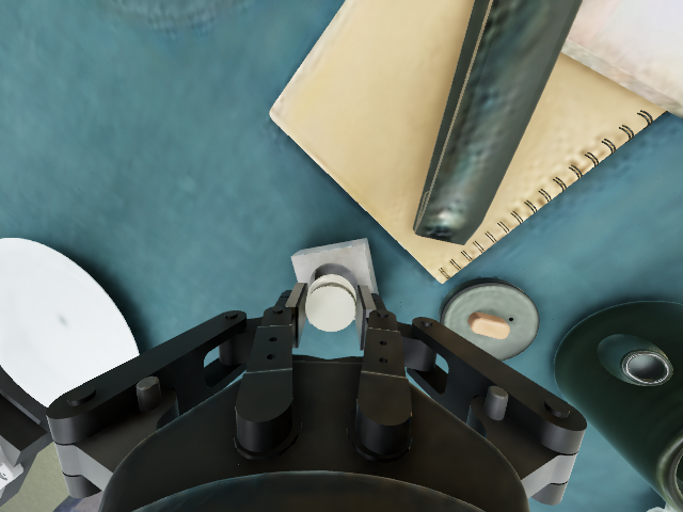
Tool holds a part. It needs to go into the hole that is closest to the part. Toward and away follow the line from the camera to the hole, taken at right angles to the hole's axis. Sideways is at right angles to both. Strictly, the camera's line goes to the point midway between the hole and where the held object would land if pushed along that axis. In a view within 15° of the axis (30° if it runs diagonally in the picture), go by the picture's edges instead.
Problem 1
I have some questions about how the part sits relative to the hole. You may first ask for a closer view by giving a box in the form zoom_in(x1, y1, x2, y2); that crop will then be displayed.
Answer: zoom_in(270, 240, 380, 350)
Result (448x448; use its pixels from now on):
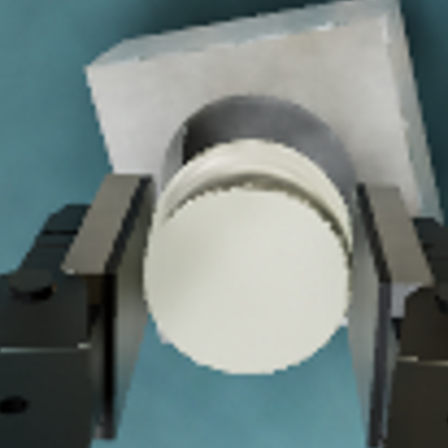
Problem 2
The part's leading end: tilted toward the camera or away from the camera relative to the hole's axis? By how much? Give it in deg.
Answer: Away, 8°
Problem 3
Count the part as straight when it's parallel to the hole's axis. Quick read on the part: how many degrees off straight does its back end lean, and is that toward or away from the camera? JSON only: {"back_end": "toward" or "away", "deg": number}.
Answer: {"back_end": "toward", "deg": 8}
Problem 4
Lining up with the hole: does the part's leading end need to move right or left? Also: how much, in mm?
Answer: Left, 2.0 mm
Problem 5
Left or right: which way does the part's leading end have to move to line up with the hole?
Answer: Left
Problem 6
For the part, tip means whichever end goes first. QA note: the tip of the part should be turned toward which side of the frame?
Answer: Right
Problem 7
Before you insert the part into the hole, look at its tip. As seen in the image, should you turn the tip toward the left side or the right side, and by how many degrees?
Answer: The right side, 10 degrees
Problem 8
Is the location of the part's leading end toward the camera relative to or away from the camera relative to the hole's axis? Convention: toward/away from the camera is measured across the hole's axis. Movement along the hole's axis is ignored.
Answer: Away
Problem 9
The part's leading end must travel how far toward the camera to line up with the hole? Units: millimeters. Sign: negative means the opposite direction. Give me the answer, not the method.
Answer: +3.4
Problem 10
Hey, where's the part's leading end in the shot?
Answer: [251, 229]
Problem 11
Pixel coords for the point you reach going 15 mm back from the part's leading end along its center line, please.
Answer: [249, 270]
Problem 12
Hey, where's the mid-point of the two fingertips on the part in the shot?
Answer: [249, 256]
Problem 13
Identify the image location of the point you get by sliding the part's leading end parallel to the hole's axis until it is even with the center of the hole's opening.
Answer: [259, 213]
